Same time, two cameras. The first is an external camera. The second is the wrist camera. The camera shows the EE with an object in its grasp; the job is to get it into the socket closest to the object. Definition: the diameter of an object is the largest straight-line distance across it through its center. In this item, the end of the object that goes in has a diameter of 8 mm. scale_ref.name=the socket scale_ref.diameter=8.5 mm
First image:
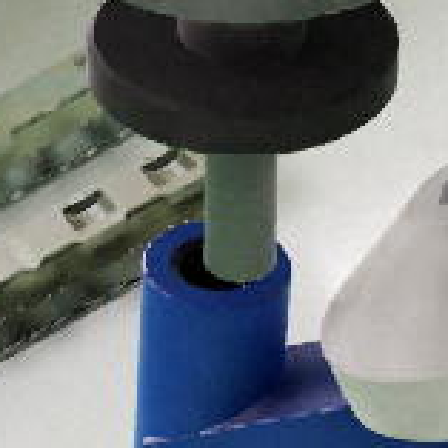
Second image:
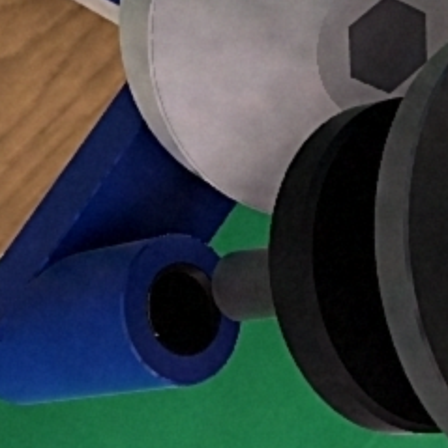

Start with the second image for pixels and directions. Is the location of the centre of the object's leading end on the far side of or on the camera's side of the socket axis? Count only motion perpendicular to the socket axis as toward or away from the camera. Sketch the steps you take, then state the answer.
The second image: leading end at (235, 286), socket at (184, 308)
The first image: leading end at (239, 267), socket at (217, 264)
Let g be the gap along the axis, d the offset away from the second image's camera, and s the offset downward in the second image
s ≈ -1.7 mm
In the second image it looks 5.9 mm out along the axis: 0.64 g + 0.77 d + 0.01 s = 5.9
In the first image it looks -0.2 mm out along the axis: 0.81 g - 0.58 d - 0.1 s = -0.2
Solving: g = 3.2 mm, d = 5.1 mm
So: far side

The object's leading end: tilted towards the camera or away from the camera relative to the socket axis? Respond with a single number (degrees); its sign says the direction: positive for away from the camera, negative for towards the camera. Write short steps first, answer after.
Leading end at (235, 286)
20 mm back along its center line: (358, 271)
If it were straight, that would be at (363, 269)
The difference has a component of 4.8 px towards the camera
At about 6.73 px/mm, that's 4.8 / 6.73 = 0.7 mm
Its rear end leans asin(0.7 / 20) = 2° that way, so its leading end points away from the camera
So: 2
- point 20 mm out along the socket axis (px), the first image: (221, 118)
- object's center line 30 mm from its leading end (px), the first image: (242, 38)
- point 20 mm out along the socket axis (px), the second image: (309, 292)
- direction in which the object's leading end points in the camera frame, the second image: [-0.77, 0.11, 0.62]
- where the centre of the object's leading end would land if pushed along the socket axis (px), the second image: (217, 289)
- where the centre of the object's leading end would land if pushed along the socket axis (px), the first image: (239, 289)
